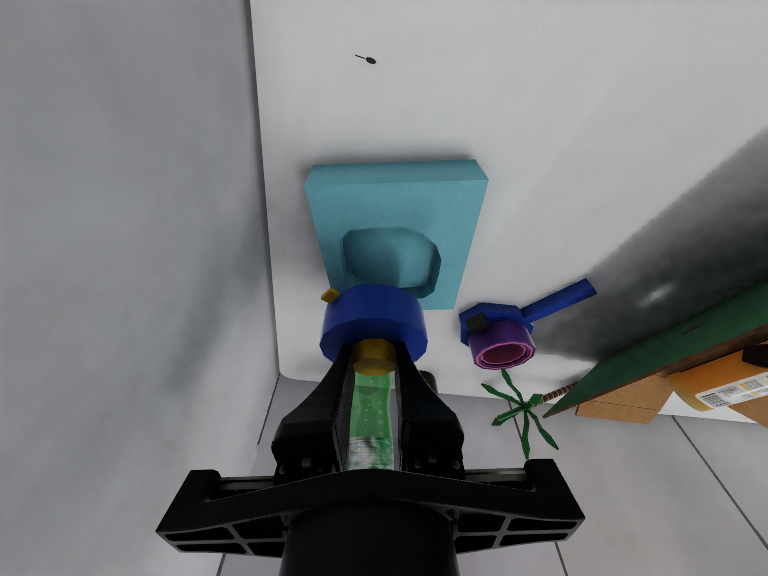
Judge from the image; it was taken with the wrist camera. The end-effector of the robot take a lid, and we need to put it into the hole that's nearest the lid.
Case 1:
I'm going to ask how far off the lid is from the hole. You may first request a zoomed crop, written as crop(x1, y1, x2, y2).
crop(280, 200, 510, 430)
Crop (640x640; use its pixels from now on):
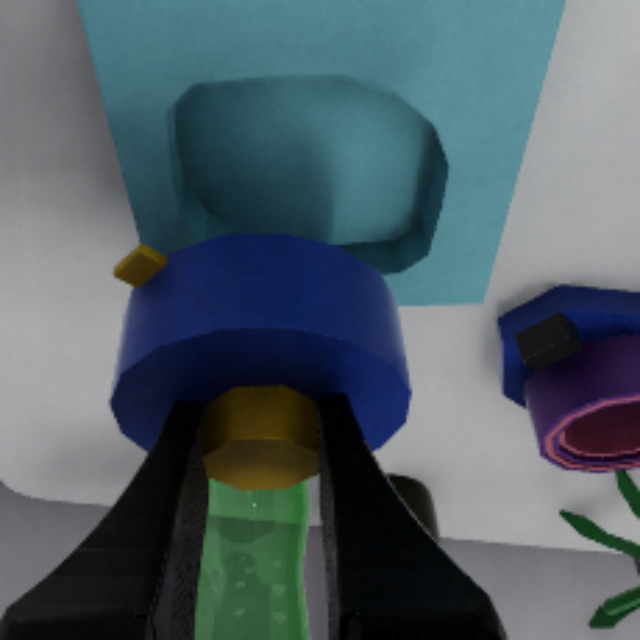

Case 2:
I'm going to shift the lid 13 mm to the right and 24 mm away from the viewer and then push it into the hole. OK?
Not yet. That move goes the wrong way. Shift the lid 13 mm to the right and 24 mm toward the viewer. Then guide it straight in.
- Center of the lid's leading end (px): (262, 324)
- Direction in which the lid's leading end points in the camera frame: [-0.02, -0.74, 0.67]
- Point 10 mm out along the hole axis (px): (311, 217)
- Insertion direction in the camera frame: [-0.01, -0.73, 0.69]
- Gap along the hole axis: 26 mm
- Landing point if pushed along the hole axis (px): (263, 251)
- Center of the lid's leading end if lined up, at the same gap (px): (313, 264)
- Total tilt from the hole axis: 1.2 deg
